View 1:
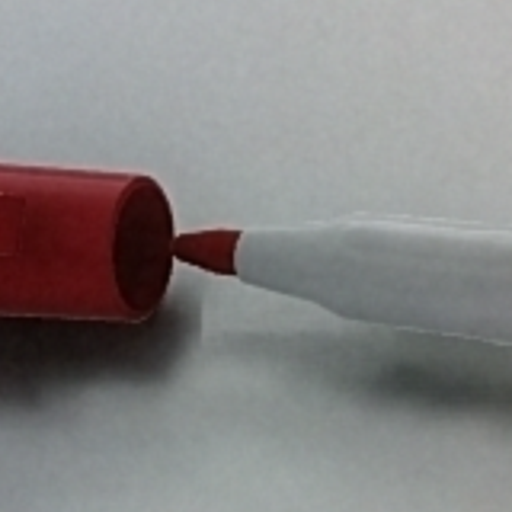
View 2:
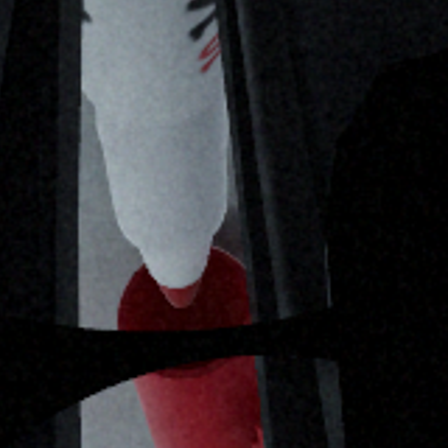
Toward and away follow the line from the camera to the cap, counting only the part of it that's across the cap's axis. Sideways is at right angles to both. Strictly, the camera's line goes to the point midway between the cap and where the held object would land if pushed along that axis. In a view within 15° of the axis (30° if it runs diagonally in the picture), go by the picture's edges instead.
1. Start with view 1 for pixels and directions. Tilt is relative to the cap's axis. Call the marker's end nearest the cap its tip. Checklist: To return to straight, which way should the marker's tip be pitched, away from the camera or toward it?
The tip should be pitched 5° toward the camera.
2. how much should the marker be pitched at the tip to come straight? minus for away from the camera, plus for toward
+5°
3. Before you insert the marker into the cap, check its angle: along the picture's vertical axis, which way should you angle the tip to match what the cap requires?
Down
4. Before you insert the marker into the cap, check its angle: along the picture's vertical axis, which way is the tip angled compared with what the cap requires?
Up
